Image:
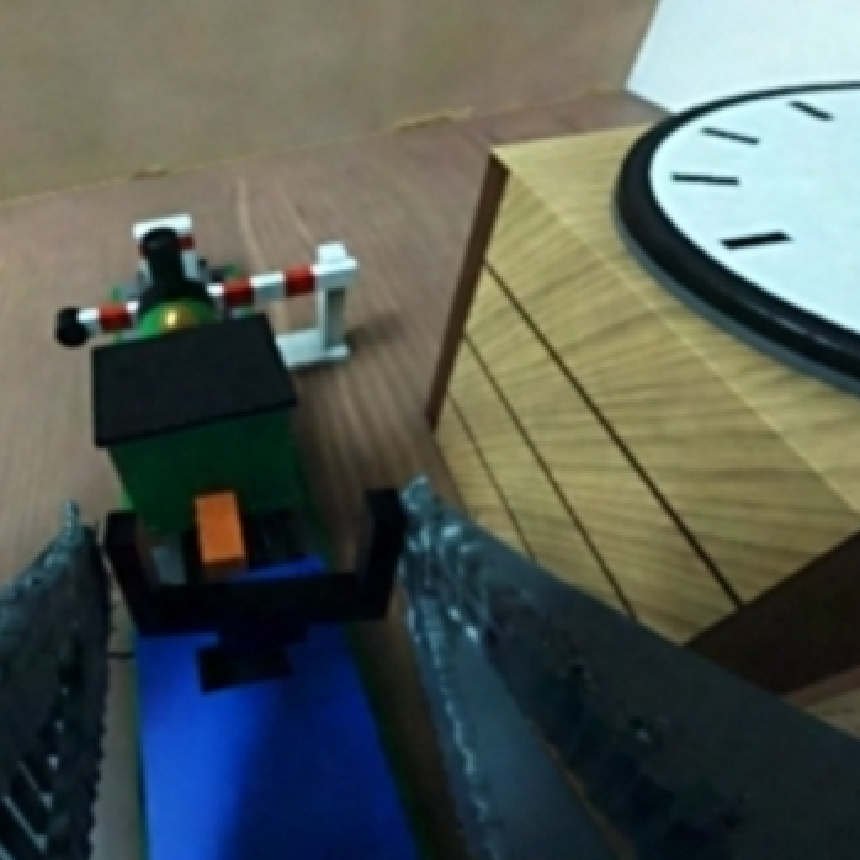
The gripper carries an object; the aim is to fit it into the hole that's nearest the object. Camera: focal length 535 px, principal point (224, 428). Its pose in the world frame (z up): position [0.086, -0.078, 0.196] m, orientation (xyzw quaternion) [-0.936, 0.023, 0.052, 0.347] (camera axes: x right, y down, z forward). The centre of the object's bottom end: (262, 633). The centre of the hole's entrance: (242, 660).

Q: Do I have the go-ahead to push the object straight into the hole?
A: Not yet. Tilt the object's upper end 3 degrees to the left and 8 degrees toward the viewer, pivoting on its lower end. Twist it 8 degrees anticlockwise, as seen from its upper end. Shift the object 6 mm to the left and 1 mm away from the viewer. Then push it straight in.

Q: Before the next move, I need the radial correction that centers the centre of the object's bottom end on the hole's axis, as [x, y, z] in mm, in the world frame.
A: [-6.5, 0.1, 0.0]

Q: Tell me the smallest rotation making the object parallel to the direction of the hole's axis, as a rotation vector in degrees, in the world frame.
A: [8, -1, 0]

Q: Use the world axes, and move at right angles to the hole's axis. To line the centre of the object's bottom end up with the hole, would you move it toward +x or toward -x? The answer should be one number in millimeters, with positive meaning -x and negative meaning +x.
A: 7

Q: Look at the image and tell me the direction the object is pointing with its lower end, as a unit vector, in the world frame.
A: [-0.02, -0.14, -0.99]
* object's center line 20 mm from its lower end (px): (258, 585)
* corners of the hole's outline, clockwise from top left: (198, 651), (278, 633), (287, 670), (204, 690)
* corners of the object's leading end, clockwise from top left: (221, 621), (301, 615), (306, 645), (221, 651)
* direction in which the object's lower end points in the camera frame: [0.09, 0.75, 0.66]
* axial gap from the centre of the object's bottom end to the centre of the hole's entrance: 20 mm
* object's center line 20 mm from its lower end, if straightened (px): (256, 598)
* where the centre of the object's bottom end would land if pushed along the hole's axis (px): (267, 660)
